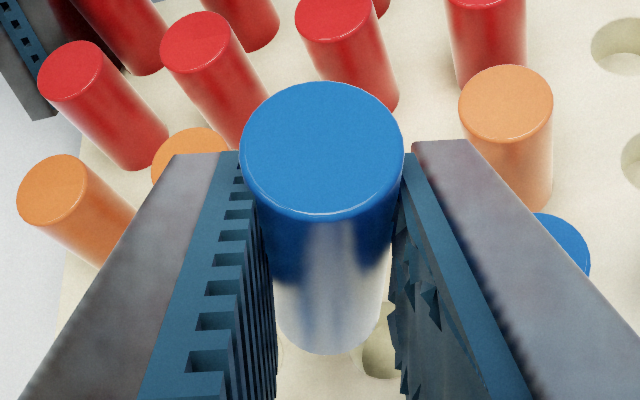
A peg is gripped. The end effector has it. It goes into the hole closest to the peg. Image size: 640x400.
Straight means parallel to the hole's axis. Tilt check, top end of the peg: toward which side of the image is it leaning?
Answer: Right

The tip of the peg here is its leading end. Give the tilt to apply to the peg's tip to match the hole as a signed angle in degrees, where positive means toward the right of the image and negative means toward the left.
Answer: +14°

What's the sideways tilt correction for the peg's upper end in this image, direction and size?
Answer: Left, 14°

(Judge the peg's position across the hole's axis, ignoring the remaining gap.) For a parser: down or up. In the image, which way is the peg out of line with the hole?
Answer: down

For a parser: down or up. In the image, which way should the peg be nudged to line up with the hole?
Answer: up

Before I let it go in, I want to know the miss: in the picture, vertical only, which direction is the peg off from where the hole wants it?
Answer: Down

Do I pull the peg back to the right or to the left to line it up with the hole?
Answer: right

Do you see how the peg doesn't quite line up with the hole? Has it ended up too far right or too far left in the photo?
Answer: It's ended up too far left.
